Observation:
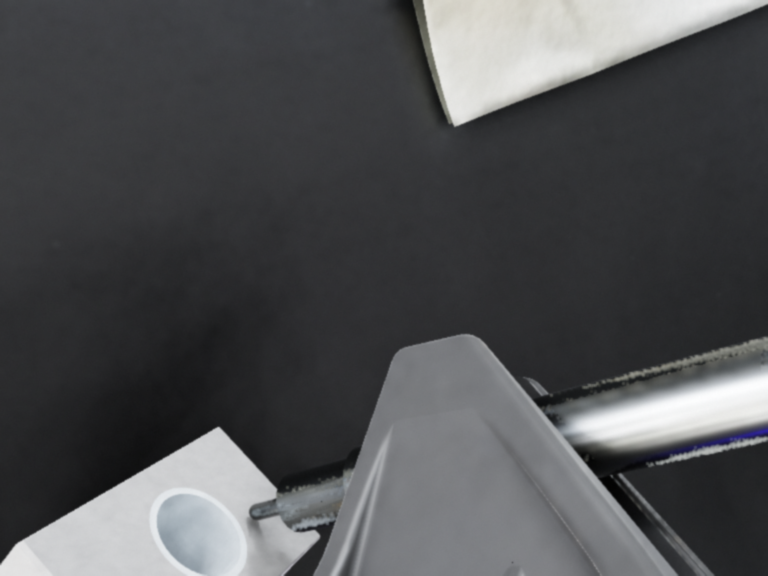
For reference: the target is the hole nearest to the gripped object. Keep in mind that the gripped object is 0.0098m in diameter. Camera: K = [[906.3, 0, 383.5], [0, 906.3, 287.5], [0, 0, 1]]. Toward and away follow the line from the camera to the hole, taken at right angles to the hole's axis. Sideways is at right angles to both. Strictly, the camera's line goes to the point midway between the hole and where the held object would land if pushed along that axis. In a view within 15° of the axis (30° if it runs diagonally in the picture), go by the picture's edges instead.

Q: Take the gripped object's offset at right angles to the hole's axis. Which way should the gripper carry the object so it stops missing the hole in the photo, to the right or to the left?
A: It should carry it to the left.
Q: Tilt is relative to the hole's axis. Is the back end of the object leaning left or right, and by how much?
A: Right, 22.4°
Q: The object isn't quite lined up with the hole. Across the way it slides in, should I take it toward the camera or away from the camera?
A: toward
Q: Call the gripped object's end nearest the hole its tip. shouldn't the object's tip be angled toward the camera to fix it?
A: yes
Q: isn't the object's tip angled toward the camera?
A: no
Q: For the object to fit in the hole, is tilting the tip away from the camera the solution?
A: No
